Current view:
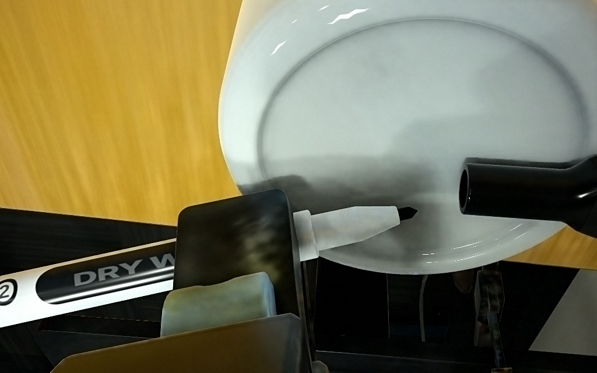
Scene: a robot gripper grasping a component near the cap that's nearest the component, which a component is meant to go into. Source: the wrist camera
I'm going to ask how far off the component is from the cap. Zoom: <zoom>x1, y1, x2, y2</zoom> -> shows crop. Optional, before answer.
<zoom>230, 110, 480, 360</zoom>
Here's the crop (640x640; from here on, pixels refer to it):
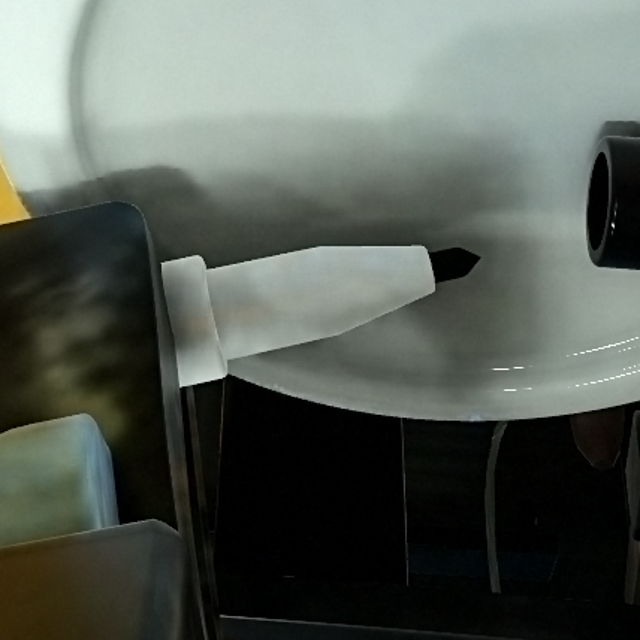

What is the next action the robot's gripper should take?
Tilt the component's tail end 16° toward the top of the picture, pivoting on its leading end. Shift the component 4.9 mm toward the top of the picture and 2.8 mm nearer to the camera. Then slide it straight in.

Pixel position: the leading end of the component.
(481, 257)

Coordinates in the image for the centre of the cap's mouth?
(598, 201)

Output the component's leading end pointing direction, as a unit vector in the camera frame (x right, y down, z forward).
[0.97, -0.22, -0.06]

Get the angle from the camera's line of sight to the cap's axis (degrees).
79°

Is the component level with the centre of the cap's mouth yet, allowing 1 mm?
No

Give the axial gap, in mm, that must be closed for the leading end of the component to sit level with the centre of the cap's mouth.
8.0 mm

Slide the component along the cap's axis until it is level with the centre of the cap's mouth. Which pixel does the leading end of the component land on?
(586, 264)
